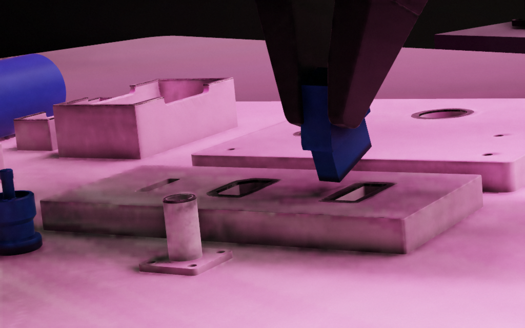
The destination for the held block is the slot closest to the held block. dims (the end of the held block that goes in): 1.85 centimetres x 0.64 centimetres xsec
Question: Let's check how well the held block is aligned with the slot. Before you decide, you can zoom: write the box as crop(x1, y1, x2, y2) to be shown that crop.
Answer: crop(230, 10, 460, 240)
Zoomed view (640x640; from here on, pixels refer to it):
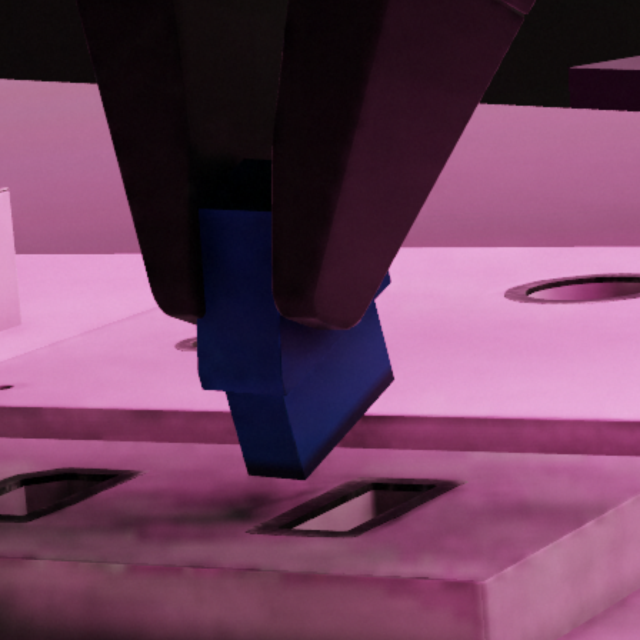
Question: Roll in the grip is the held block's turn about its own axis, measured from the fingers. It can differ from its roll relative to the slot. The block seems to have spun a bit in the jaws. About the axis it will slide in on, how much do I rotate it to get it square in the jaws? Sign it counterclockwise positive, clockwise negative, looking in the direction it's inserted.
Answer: 5°
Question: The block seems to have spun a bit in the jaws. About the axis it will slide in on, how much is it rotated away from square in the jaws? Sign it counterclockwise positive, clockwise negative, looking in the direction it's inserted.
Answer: -5°
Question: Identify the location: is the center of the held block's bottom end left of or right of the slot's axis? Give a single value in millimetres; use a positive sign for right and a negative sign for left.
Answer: -3
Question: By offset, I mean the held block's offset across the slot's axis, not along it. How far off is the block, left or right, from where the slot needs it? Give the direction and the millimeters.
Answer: 3 mm left
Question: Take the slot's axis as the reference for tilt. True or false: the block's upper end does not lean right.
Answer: true
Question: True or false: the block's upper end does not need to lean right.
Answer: false
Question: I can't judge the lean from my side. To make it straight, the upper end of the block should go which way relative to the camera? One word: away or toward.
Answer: away
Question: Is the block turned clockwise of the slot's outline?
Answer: Yes.
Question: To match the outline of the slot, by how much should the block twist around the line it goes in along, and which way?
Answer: Anticlockwise, 4°.
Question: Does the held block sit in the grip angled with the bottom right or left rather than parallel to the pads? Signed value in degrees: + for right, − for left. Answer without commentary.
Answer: 0
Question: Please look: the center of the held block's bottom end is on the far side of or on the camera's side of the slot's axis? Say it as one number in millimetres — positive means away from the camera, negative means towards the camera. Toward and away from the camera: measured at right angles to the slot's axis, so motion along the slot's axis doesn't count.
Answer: +6
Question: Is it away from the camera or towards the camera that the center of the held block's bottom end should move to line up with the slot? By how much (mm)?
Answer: 6 mm towards
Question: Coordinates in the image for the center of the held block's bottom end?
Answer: (322, 426)
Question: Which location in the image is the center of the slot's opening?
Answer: (359, 506)
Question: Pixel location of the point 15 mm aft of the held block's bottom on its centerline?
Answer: (286, 292)
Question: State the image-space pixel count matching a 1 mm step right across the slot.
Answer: 10.5
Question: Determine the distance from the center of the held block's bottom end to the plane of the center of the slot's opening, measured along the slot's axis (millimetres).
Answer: 7
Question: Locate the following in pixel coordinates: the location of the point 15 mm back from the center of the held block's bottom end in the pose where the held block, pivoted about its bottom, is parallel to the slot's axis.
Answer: (310, 273)
